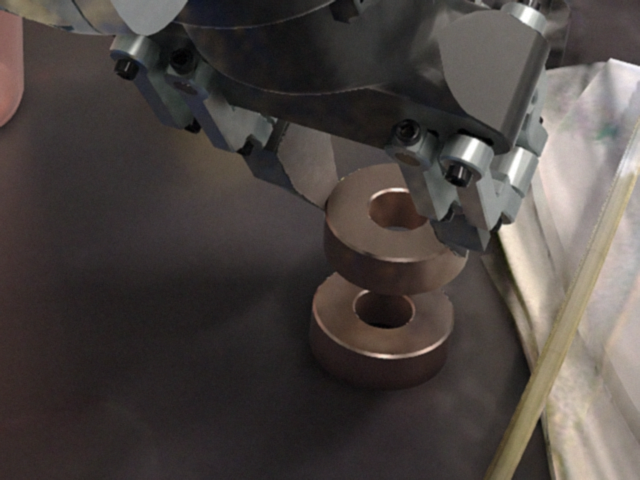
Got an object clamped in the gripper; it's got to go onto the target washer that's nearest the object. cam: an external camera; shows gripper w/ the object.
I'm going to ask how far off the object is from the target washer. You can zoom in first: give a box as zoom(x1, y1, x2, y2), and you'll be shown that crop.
zoom(230, 130, 510, 410)
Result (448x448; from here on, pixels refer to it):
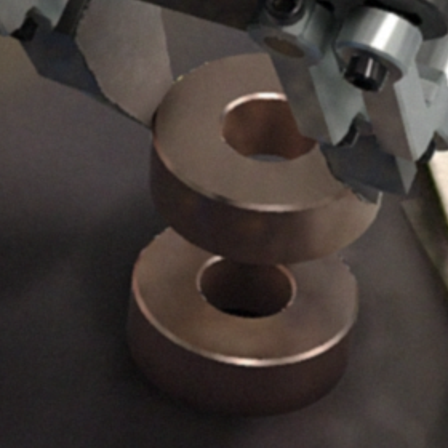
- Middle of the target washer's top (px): (246, 284)
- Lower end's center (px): (265, 186)
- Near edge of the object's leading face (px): (253, 267)
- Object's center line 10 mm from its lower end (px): (268, 142)
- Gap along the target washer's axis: 20 mm
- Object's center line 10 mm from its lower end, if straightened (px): (272, 140)
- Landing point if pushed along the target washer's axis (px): (252, 273)
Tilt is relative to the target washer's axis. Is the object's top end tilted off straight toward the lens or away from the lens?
Toward the lens, 4 degrees.
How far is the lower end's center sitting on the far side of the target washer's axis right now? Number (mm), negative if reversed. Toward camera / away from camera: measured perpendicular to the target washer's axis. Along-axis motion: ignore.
+3
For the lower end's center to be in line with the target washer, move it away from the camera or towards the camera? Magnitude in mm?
Towards, 3 mm
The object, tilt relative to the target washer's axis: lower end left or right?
Right
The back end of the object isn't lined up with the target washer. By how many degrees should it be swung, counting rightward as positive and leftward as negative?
+3°
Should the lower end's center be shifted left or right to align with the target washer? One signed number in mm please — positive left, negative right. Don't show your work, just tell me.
+1
